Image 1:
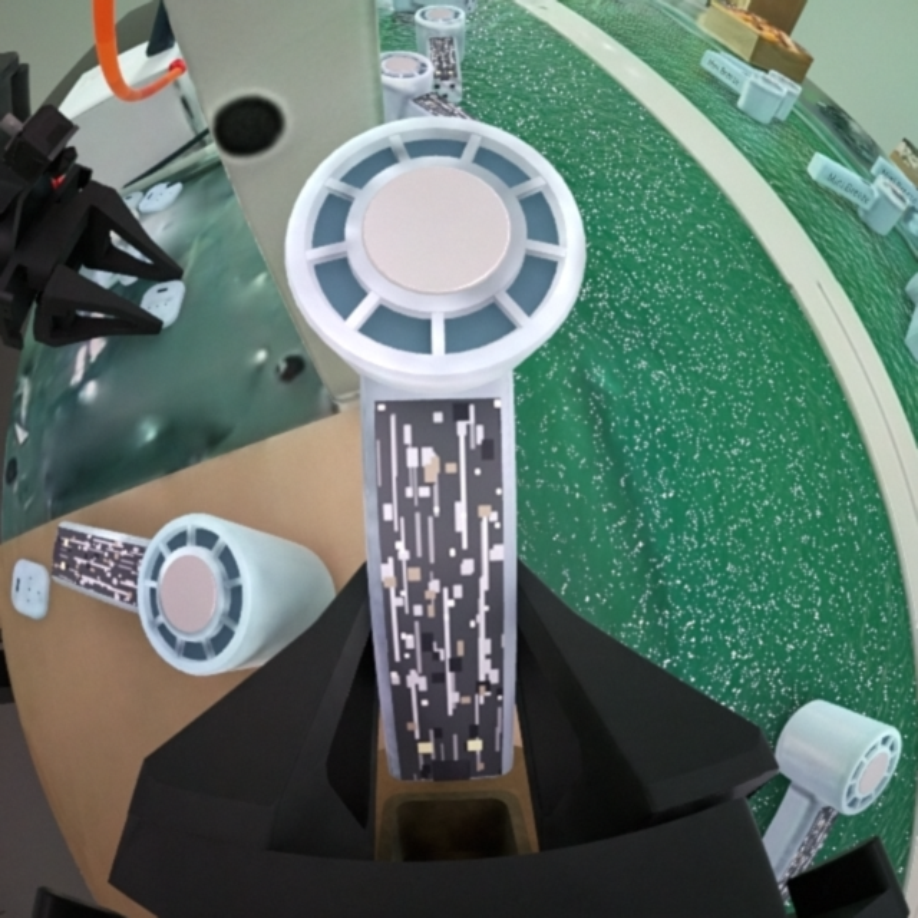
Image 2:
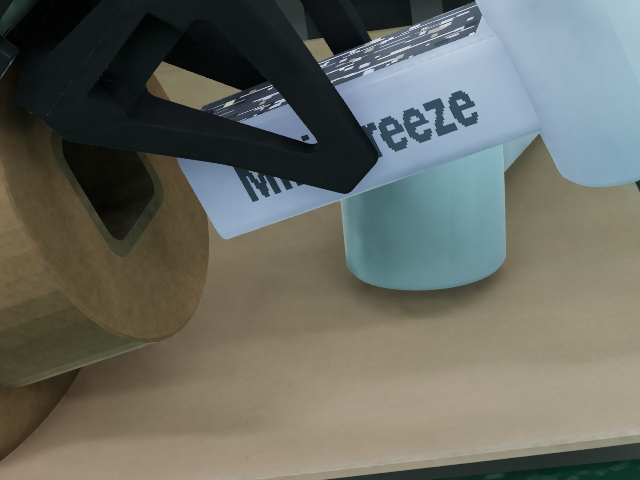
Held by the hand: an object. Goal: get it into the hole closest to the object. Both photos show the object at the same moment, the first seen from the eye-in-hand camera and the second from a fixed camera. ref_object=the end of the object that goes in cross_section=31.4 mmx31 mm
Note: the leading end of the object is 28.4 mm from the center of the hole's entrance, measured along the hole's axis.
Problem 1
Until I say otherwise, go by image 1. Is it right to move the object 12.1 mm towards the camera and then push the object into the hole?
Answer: Yes. It's already straight, so go ahead.
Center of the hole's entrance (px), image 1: (453, 839)
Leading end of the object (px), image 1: (449, 744)
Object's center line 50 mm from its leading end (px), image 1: (441, 575)
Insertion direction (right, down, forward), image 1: [0.01, 1.00, 0.05]
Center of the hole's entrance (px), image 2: (109, 168)
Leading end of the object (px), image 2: (213, 172)
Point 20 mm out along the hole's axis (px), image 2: (167, 145)
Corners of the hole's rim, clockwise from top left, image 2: (100, 91), (158, 189), (118, 247), (55, 145)
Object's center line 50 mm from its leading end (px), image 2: (372, 114)
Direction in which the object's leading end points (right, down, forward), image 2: [-0.86, 0.29, 0.41]
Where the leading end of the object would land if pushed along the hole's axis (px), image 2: (130, 203)
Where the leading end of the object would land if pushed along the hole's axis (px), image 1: (450, 810)
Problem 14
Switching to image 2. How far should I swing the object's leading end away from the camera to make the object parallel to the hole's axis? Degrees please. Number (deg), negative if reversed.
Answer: 1.2
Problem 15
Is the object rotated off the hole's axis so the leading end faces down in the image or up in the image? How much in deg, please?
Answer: Up, 0.4 degrees
